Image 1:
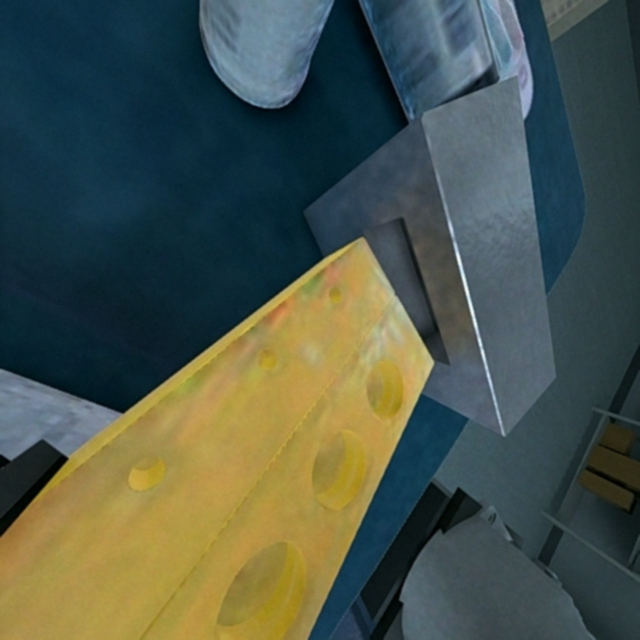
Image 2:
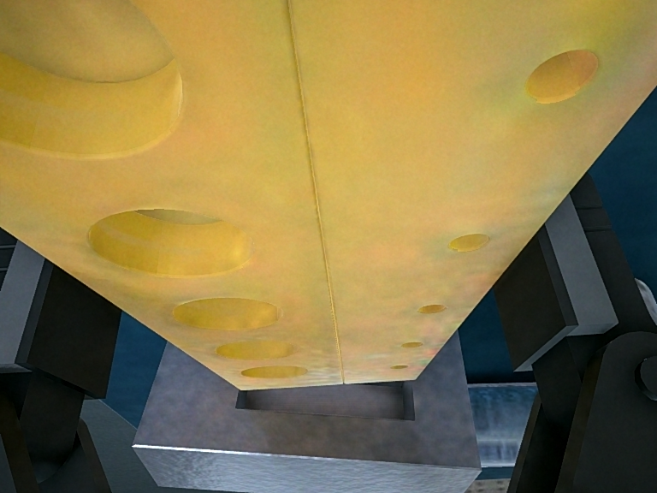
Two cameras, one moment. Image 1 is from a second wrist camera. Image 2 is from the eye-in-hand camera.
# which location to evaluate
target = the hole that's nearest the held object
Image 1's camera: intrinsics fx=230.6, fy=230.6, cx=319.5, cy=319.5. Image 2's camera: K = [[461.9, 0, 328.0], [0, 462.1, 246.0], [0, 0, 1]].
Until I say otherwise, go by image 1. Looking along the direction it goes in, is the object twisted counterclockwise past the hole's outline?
Yes.
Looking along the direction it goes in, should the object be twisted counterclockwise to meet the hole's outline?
No.
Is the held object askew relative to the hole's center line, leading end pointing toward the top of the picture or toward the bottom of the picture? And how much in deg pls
13° up
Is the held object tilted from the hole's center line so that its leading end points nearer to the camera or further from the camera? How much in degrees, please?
15° further
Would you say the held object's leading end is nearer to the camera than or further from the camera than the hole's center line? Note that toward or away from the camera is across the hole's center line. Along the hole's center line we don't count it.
Further
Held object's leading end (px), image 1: [380, 309]
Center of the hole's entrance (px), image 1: [406, 298]
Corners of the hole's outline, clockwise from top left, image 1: [362, 230], [403, 216], [450, 366], [409, 351]
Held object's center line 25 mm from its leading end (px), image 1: [354, 344]
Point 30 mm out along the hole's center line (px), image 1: [357, 334]
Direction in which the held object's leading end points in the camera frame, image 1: [0.59, -0.60, 0.54]
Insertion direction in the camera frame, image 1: [0.80, -0.53, 0.29]
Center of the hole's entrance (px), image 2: [326, 384]
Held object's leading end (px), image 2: [326, 354]
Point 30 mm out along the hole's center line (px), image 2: [330, 344]
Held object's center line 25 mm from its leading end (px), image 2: [322, 339]
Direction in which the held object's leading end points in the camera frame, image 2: [0.04, 0.42, 0.90]
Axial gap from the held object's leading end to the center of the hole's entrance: 9.7 mm
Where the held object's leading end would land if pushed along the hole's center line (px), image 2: [325, 366]
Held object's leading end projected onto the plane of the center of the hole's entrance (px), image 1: [395, 299]
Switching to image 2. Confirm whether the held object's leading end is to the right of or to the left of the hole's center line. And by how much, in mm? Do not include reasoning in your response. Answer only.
1.2 mm left
